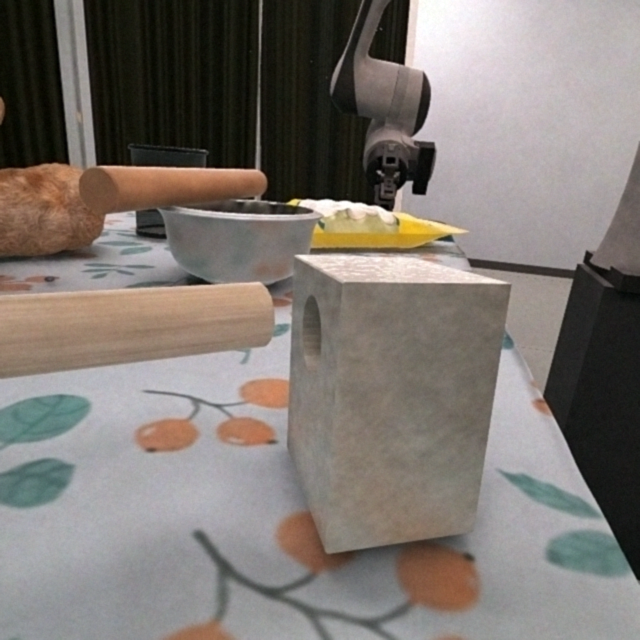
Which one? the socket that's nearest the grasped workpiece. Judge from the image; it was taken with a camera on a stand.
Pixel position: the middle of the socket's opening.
(311, 334)
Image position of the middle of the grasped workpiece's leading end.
(263, 314)
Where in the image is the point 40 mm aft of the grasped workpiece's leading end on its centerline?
(94, 329)
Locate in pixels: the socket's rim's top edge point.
(310, 294)
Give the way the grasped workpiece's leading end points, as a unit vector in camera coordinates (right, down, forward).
[0.87, -0.09, 0.48]
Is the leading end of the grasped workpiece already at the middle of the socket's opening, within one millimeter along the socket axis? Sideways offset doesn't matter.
No
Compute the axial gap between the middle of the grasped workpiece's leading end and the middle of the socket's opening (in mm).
13.8 mm
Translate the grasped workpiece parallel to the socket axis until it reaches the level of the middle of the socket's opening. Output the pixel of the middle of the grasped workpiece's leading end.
(314, 314)
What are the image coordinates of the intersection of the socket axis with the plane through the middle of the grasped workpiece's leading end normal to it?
(261, 335)
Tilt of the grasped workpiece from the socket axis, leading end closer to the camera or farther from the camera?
Farther
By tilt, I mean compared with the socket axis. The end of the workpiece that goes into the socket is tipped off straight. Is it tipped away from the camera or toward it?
away
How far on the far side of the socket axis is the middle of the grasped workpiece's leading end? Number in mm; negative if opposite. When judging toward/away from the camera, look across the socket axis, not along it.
-3.7
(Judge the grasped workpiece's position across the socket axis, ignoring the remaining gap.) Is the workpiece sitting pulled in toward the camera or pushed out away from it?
Pulled in toward the camera, 3.7 mm.
